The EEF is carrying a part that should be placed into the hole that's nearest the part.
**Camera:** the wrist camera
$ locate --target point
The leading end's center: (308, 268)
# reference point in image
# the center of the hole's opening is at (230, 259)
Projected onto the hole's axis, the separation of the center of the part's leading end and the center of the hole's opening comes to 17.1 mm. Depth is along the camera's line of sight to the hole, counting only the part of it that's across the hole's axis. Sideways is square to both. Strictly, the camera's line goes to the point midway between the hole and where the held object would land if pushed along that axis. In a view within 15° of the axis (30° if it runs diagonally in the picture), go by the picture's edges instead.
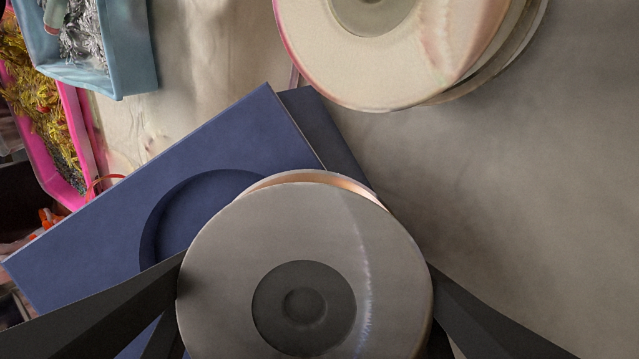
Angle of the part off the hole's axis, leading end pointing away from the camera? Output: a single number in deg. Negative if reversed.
-5

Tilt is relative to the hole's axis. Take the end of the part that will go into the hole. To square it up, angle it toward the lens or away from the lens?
Away from the lens

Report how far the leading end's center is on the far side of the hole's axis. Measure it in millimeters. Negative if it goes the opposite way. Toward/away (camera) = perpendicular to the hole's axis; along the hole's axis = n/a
-15.4

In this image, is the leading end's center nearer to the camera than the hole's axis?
Yes
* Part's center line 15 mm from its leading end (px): (306, 289)
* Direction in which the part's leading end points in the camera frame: [0.02, -0.16, 0.99]
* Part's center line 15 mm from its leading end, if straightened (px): (307, 285)
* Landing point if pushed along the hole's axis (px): (310, 254)
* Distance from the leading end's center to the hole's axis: 31.2 mm
